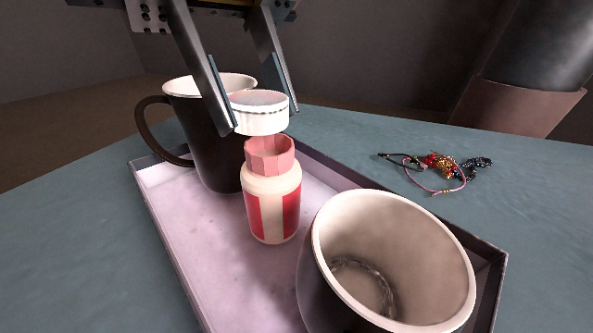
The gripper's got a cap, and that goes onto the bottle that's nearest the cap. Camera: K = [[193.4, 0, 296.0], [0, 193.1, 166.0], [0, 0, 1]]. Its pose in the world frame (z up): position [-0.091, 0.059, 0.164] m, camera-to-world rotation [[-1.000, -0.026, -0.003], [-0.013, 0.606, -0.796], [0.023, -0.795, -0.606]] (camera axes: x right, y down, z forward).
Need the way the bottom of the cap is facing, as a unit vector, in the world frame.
[0.01, 0.04, -1.00]
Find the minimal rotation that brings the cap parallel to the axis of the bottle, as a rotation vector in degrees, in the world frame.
[-2, 1, 0]
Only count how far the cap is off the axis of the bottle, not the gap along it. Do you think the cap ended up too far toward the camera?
No
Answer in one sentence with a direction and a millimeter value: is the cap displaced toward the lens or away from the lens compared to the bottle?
It is displaced 11 mm away from the lens.
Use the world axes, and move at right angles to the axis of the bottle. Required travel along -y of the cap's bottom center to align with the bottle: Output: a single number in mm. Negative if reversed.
-10
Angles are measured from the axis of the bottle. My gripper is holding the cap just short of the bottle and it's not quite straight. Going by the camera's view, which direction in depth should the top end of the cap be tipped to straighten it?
Toward the camera
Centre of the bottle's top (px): (269, 143)
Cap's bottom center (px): (259, 124)
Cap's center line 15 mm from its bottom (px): (258, 102)
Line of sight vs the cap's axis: 67°
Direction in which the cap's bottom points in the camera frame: [-0.03, 0.82, 0.58]
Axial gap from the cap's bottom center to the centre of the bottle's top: 10 mm
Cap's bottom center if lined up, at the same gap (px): (268, 130)
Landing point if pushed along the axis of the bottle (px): (261, 136)
